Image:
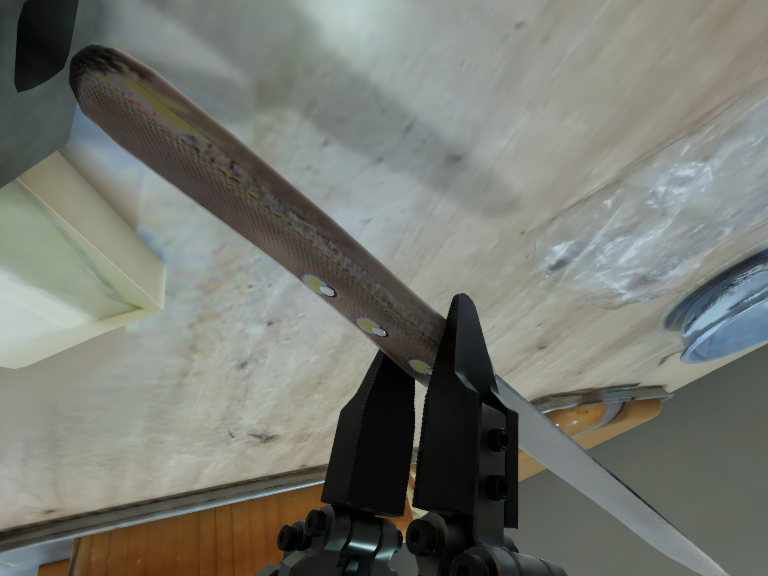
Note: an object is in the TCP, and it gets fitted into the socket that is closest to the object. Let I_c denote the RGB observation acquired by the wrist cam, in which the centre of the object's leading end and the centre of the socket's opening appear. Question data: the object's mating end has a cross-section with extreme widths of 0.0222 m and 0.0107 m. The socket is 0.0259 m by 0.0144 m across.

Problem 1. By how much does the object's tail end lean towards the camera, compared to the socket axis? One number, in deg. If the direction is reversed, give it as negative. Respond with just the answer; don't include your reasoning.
0
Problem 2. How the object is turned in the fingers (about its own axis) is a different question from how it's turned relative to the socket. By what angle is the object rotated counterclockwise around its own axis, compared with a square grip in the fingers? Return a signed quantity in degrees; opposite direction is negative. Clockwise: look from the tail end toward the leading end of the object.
+6
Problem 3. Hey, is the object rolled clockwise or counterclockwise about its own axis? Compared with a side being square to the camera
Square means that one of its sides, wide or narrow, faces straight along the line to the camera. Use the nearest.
Clockwise
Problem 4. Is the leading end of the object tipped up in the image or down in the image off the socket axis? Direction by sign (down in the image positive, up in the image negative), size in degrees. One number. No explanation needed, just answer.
+1
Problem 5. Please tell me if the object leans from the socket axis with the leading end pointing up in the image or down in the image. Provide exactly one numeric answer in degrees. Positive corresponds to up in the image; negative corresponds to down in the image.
-1
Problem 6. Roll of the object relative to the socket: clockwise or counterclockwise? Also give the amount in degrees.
8° counterclockwise
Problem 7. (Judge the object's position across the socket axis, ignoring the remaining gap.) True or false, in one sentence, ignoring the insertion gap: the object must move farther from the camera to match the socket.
False, it must not move farther from the camera.
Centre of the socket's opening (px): [46, 40]
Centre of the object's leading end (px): [80, 66]
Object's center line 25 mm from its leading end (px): [186, 151]
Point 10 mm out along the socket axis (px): [95, 80]
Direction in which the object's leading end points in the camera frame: [-0.71, -0.59, -0.37]
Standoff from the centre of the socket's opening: 5 mm
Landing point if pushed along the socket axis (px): [55, 45]
